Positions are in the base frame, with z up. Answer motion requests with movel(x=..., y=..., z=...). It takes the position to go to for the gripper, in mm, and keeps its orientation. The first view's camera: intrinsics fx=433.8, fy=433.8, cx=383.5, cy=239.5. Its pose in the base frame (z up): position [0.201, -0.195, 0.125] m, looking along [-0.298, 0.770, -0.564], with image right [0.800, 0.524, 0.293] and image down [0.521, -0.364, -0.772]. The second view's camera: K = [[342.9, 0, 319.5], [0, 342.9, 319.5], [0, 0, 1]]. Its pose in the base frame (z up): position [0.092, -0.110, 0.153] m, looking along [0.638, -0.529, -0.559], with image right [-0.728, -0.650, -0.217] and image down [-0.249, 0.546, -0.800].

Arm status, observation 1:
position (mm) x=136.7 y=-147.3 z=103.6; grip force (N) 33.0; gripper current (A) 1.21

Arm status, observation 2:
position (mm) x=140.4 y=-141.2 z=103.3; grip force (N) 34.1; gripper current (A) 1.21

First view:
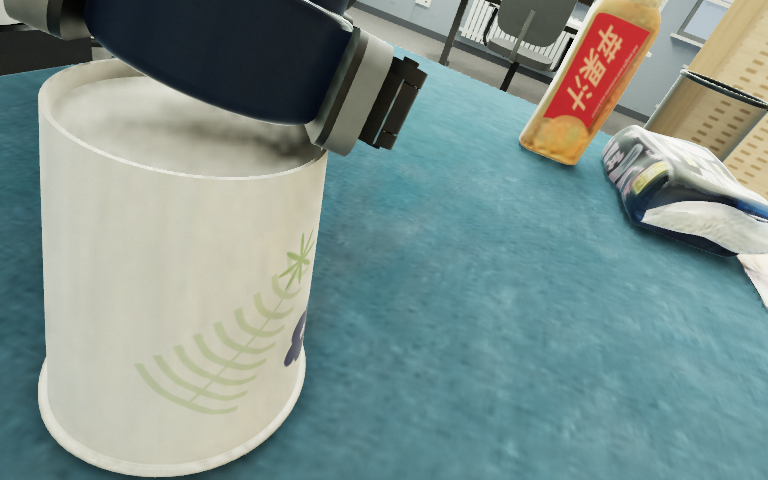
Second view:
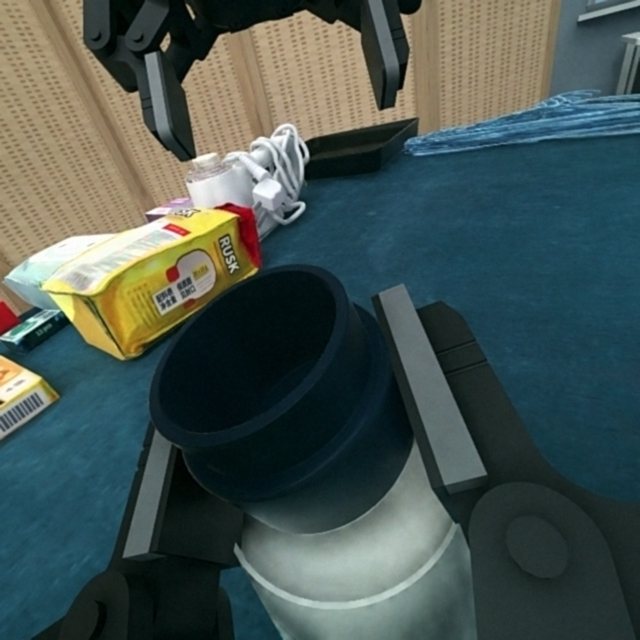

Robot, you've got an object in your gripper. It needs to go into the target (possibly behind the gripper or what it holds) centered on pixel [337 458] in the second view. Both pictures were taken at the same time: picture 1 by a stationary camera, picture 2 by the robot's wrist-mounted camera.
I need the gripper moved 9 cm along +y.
movel(x=140.4, y=-51.2, z=103.3)
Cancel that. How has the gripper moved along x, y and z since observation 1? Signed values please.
x=3.7 y=6.1 z=-0.3
